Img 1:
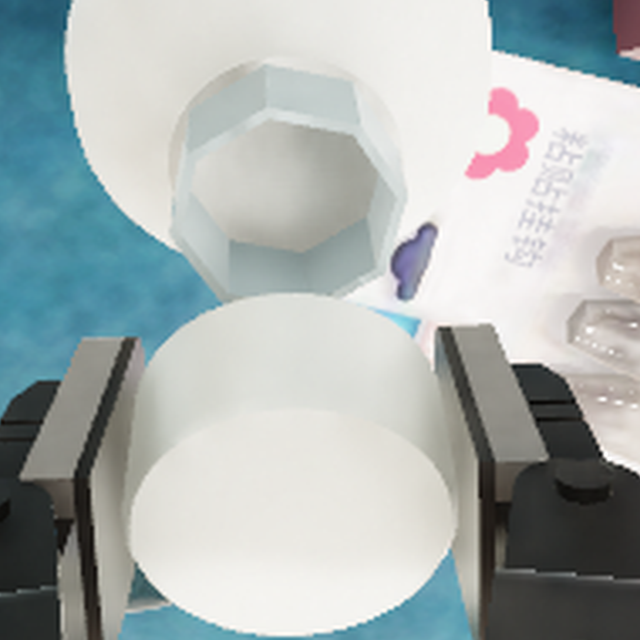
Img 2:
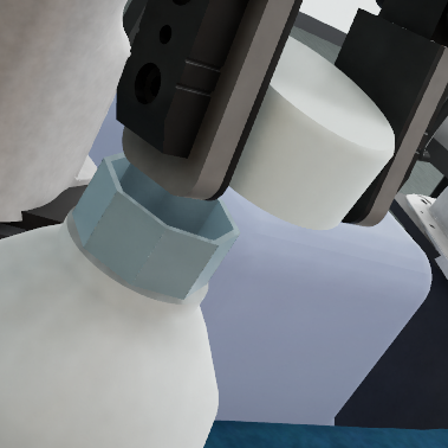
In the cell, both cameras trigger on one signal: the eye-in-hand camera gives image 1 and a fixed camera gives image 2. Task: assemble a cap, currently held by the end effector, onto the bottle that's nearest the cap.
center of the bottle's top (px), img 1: (287, 216)
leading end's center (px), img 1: (289, 415)
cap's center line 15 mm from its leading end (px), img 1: (292, 513)
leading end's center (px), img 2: (262, 160)
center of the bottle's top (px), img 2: (173, 195)
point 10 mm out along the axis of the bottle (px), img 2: (198, 155)
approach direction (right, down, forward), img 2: [-0.54, 0.76, 0.37]
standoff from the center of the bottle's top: 19.8 mm
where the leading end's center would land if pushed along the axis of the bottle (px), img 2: (207, 245)
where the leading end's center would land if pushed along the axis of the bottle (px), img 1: (285, 320)

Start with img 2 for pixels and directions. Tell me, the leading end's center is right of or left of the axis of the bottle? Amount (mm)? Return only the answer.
right, 10.5 mm

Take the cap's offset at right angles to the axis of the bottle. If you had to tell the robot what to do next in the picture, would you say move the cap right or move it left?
I'd say move it left.

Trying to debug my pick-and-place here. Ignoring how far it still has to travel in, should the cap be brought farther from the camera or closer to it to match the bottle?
Farther

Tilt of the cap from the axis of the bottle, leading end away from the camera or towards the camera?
away

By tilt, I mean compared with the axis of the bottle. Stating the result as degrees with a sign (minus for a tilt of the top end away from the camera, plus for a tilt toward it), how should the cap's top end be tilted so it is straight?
-4°

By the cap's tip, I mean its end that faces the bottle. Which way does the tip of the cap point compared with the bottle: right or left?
Left

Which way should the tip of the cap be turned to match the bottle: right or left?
Right

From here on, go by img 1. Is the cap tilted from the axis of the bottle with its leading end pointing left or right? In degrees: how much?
0°

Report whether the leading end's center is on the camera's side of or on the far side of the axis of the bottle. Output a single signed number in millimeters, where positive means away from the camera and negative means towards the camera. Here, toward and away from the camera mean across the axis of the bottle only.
15.5

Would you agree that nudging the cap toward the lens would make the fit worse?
No
